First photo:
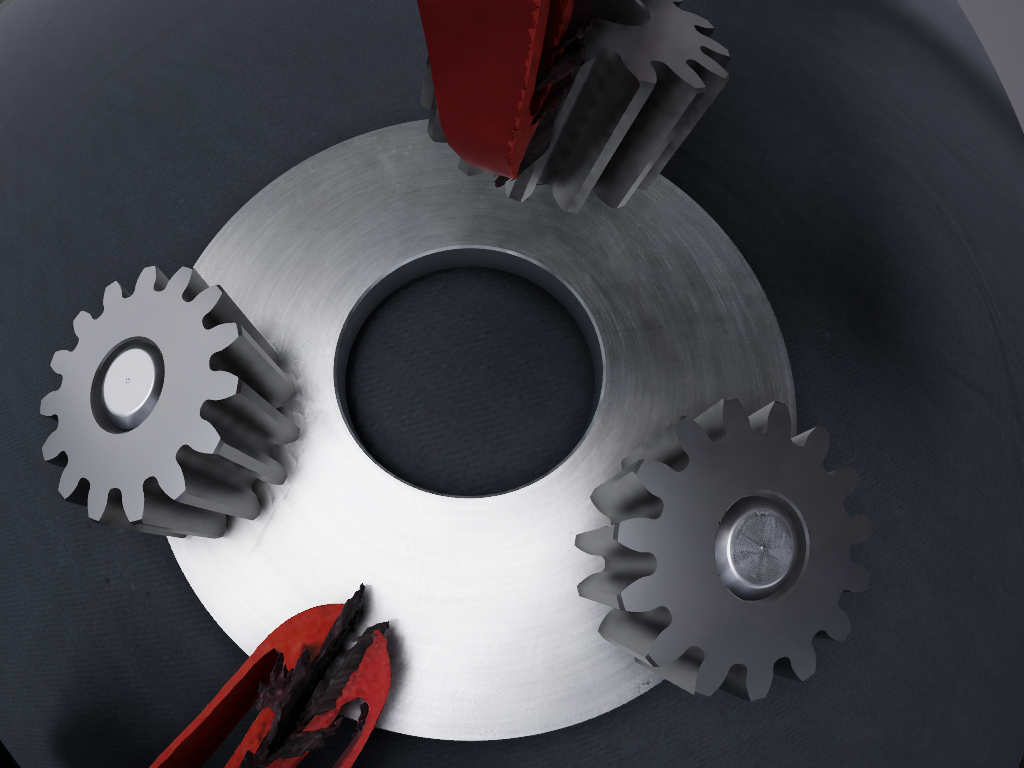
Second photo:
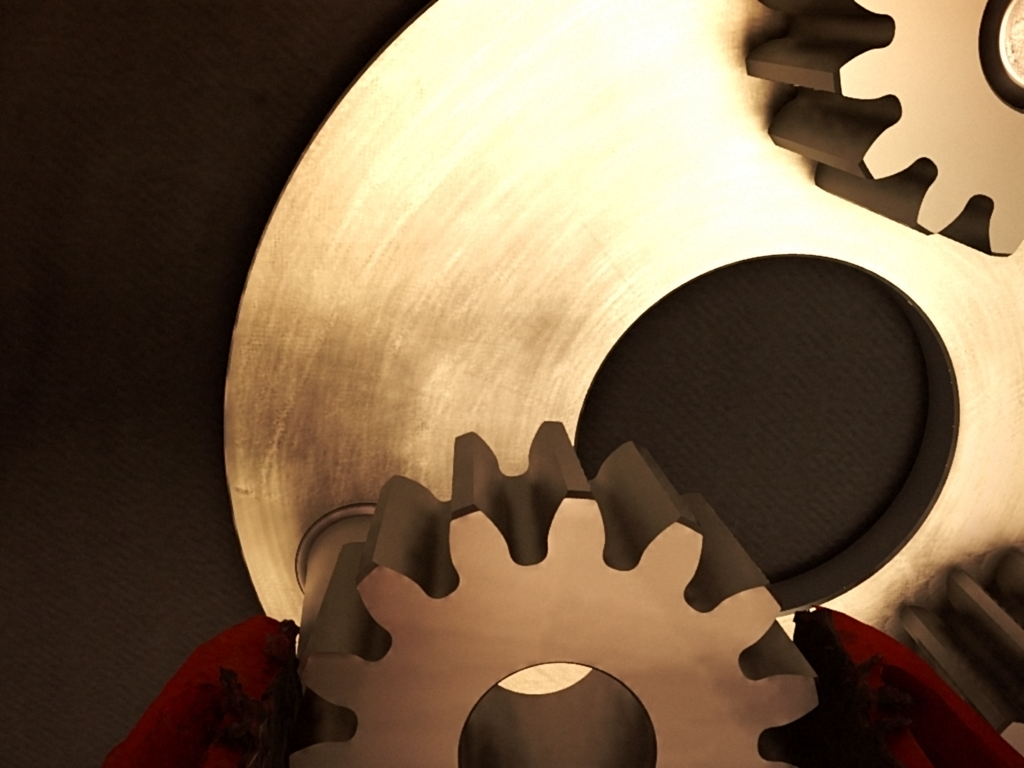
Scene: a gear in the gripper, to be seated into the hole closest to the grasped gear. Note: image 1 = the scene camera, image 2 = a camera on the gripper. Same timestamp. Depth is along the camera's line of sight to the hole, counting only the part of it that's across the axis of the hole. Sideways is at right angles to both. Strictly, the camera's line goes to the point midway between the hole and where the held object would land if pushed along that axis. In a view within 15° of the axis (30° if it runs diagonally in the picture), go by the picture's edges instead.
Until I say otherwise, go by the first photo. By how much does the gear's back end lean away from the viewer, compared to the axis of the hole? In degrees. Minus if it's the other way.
0
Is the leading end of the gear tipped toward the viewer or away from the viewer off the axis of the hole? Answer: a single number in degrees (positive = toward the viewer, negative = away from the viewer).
0
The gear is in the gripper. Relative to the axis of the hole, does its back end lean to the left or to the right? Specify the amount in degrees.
11° right
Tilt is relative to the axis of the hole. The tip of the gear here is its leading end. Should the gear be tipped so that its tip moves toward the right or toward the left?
Its tip should move toward the right.
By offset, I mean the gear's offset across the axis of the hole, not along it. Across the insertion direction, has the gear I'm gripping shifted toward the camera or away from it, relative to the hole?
It has shifted away from the camera.
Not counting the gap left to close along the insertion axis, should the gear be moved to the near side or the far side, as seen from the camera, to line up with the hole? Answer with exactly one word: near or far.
near
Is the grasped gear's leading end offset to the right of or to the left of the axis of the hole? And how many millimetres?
9.3 mm right
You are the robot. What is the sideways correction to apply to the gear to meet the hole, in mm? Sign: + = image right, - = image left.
-9.3 mm
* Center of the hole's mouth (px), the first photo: (469, 358)
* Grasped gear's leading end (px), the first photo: (544, 119)
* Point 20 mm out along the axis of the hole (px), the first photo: (467, 305)
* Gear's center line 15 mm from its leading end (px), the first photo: (574, 51)
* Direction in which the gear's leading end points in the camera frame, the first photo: [-0.25, 0.32, 0.91]
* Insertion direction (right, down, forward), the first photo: [-0.07, 0.35, 0.94]
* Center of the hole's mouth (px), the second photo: (769, 448)
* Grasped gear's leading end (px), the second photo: (536, 623)
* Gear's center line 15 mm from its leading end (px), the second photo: (547, 692)
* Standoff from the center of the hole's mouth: 28.9 mm
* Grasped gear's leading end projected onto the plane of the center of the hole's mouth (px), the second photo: (505, 498)
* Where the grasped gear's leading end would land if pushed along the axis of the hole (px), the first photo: (528, 221)
